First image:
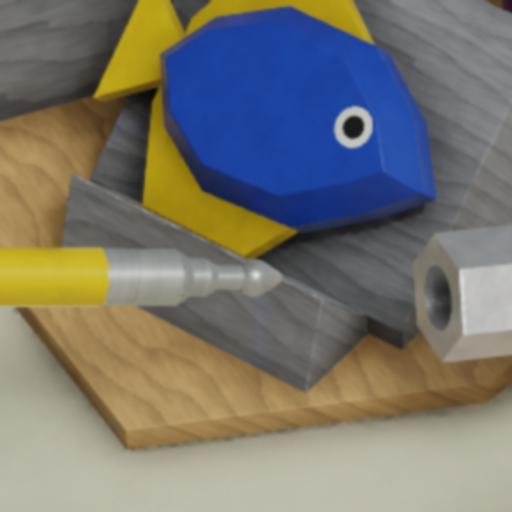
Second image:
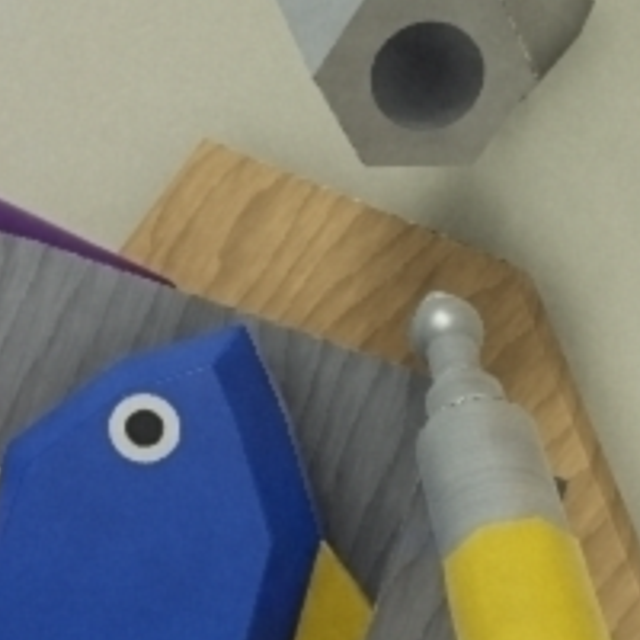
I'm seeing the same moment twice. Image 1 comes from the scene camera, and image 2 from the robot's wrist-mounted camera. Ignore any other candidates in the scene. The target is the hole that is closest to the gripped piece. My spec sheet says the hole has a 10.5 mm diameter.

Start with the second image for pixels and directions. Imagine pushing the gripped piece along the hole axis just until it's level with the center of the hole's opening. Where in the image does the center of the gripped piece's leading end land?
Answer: [367, 151]
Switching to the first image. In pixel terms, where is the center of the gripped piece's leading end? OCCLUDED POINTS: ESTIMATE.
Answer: [280, 277]
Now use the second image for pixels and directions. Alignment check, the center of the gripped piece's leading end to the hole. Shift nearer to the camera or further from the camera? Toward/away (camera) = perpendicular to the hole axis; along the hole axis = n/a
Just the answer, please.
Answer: Nearer
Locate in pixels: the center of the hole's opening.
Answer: [428, 77]
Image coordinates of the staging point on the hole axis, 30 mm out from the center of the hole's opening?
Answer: [531, 260]
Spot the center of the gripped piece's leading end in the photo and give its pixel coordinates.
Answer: [436, 299]
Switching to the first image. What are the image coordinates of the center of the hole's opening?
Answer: [437, 298]
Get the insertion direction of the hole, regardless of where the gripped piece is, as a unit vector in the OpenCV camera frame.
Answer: [0.92, -0.11, 0.37]
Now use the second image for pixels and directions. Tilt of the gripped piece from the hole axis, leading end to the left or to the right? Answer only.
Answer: Right
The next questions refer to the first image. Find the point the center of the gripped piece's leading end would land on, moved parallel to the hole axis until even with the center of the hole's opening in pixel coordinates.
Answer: [417, 263]
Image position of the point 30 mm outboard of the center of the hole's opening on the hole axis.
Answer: [264, 317]
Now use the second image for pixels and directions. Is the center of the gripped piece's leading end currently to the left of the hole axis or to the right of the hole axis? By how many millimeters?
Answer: 8.0 mm left
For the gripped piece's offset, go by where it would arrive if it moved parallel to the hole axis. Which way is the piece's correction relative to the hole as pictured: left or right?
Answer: Right
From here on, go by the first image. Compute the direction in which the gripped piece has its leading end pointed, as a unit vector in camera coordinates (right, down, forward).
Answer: [0.94, -0.01, 0.35]
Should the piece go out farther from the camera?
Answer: No
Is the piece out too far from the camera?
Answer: Yes
